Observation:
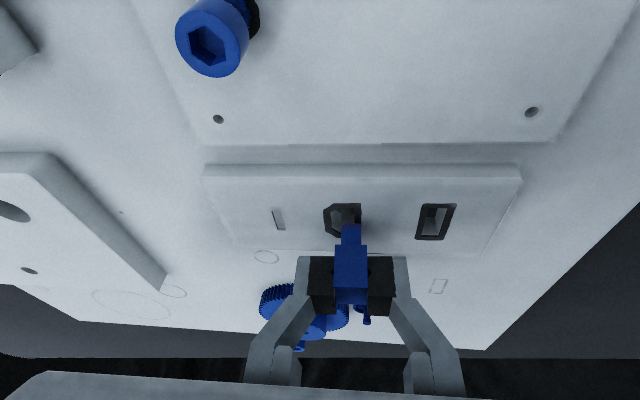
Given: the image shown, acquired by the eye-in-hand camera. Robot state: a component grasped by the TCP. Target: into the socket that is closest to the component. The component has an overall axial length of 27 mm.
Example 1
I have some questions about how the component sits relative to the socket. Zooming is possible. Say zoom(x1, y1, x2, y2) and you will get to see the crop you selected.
zoom(280, 170, 410, 300)
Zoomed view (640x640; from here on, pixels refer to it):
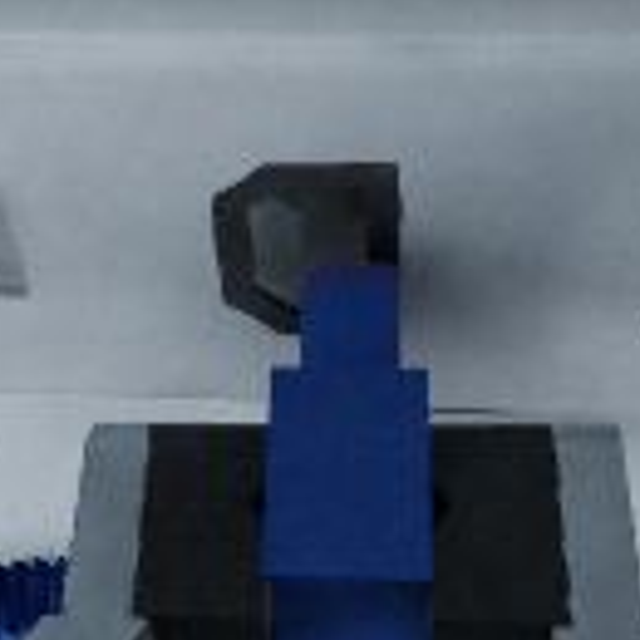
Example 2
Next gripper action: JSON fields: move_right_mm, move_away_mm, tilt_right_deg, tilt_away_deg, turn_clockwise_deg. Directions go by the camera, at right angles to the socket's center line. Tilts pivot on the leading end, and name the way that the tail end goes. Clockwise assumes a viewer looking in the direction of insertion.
{"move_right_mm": -4.0, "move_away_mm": -4.3, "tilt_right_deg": -1, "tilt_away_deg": -7, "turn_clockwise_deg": 0}
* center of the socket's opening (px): (308, 254)
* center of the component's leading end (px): (352, 311)
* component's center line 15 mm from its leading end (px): (351, 476)
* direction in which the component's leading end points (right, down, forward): [0.07, -0.83, 0.56]
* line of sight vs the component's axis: 62°
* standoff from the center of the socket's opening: 2.6 mm
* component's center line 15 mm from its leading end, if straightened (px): (347, 466)
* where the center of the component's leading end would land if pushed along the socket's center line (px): (353, 286)
